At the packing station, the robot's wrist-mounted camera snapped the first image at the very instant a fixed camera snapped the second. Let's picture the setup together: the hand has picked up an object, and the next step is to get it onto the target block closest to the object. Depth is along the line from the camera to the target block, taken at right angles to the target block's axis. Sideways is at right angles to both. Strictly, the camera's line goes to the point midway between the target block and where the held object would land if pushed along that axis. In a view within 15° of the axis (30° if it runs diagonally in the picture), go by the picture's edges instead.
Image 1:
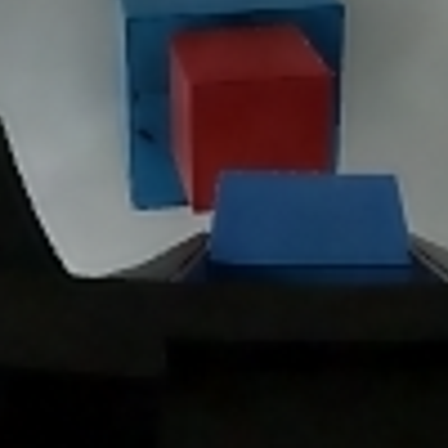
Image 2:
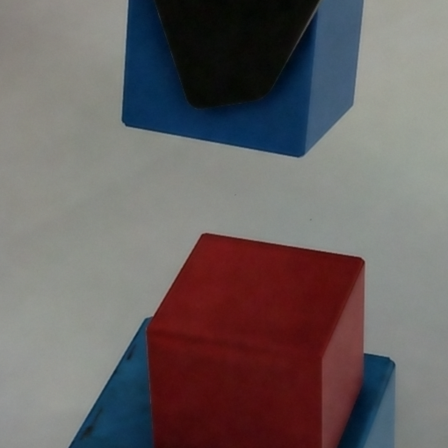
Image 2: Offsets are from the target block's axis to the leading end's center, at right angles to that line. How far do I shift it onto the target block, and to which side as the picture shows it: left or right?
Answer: 1.8 mm to the right
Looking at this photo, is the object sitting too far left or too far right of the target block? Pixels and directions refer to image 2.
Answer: It's sitting too far left.
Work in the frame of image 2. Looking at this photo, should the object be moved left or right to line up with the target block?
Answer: It should be moved right.
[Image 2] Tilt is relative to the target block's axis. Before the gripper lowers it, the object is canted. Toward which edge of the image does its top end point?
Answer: Right
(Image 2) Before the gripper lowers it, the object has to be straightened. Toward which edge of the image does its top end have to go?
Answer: Left
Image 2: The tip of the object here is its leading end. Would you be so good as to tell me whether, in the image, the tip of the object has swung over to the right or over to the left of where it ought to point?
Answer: It has swung 6° over to the left.
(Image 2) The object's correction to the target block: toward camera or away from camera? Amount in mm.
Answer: Toward camera, 0.8 mm.
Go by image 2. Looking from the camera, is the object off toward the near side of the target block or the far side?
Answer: Far side
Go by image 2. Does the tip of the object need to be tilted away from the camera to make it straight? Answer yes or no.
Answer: yes
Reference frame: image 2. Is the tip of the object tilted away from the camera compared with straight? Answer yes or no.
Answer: no
